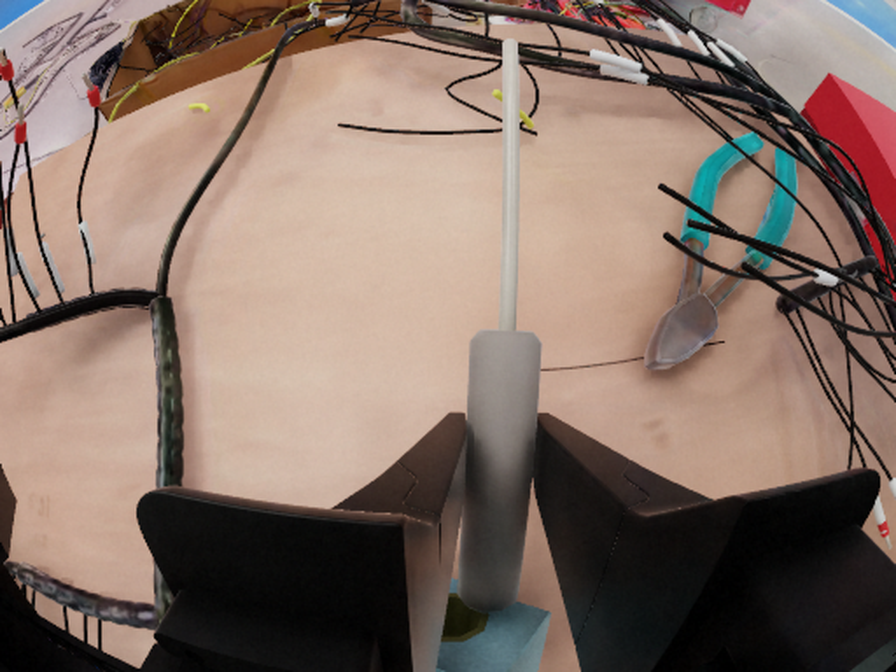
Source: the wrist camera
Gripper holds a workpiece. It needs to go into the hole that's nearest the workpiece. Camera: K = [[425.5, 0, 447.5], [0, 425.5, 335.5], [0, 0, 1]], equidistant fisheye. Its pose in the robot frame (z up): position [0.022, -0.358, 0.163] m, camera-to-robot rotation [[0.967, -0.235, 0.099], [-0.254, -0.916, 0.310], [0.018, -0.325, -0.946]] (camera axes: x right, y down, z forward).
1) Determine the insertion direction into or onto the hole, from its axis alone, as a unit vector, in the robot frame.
[-0.28, -0.89, -0.36]
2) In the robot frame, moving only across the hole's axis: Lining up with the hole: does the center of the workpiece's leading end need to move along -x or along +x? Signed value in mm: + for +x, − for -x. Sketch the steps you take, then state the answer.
Move right ≈ -10.3 mm, along [0.94, -0.34, 0.09]
Move to the far side ≈ -8.2 mm, along [0.20, 0.31, -0.93]
x: -10.3 × 0.94 + -8.2 × 0.2 = -11.3 mm
So: -11.3
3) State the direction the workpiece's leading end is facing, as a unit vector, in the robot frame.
[-0.27, -0.89, -0.37]
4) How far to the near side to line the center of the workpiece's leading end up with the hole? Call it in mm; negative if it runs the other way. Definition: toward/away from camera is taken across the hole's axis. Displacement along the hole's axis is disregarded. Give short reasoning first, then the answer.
Leading end at (487, 599), hole at (446, 615)
Gap along the axis ≈ 0.4 mm
Pushed straight in, it lands at (487, 600)
Its miss has a component of 18.1 px to the far side
Scale that way ≈ 2.2 px/mm
Offset = 18.1 / 2.2 = 8.2 mm
So: 8.2
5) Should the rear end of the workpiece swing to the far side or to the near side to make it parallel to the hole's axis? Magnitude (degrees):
1° to the far side
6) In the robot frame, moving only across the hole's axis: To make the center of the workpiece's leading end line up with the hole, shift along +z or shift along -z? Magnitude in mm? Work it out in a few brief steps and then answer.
Move right ≈ -10.3 mm, along [0.94, -0.34, 0.09]
Move to the far side ≈ -8.2 mm, along [0.20, 0.31, -0.93]
z: -10.3 × 0.09 + -8.2 × -0.93 = 6.7 mm
So: 6.7 mm +z
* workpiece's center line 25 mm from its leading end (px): (494, 523)
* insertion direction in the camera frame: [-0.05, 1.00, 0.04]
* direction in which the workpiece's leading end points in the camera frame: [-0.04, 1.00, 0.05]
